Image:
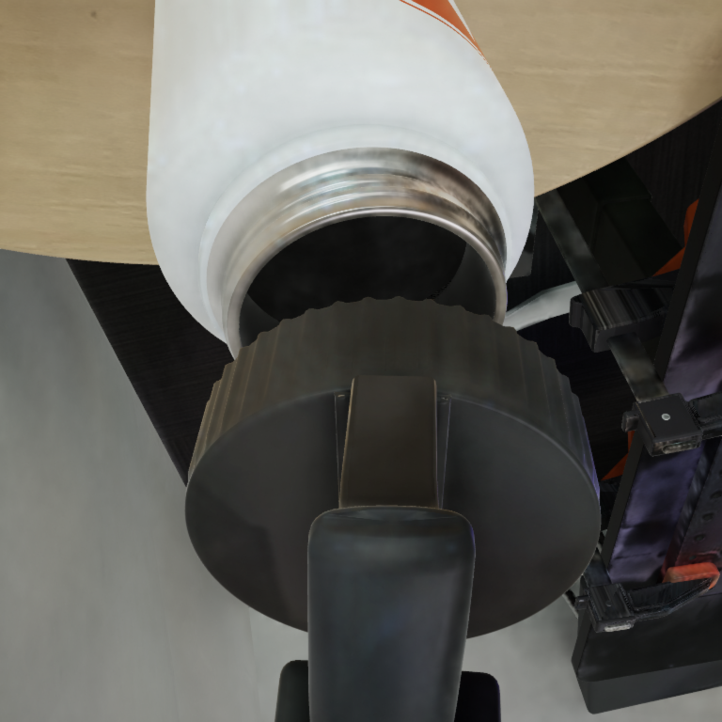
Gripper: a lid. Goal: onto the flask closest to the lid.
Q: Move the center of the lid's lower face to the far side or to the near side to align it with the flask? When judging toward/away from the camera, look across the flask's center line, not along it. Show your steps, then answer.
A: Leading end at x=392, y=445, flask at x=370, y=325
Gap along the axis ≈ 29.9 mm
Pushed straight on, it lands at x=367, y=334
Its miss has a component of 7.7 px to the far side
Scale that way ≈ 3.54 px/mm
Offset = 7.7 / 3.54 = 2.2 mm
=> near side

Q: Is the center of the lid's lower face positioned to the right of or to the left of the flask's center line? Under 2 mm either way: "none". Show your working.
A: Leading end at x=392, y=445, flask at x=370, y=325
Gap along the axis ≈ 29.9 mm
Pushed straight on, it lands at x=367, y=334
Its miss has a component of 4.5 px left
Scale that way ≈ 4.88 px/mm
Offset = 4.5 / 4.88 = 0.9 mm
=> none

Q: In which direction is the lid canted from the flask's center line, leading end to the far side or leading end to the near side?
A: far side
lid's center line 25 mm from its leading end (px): x=389, y=560
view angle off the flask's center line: 43°
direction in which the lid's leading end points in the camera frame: [0.05, -0.66, 0.75]
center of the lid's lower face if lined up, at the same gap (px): x=395, y=436
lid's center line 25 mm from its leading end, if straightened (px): x=419, y=564
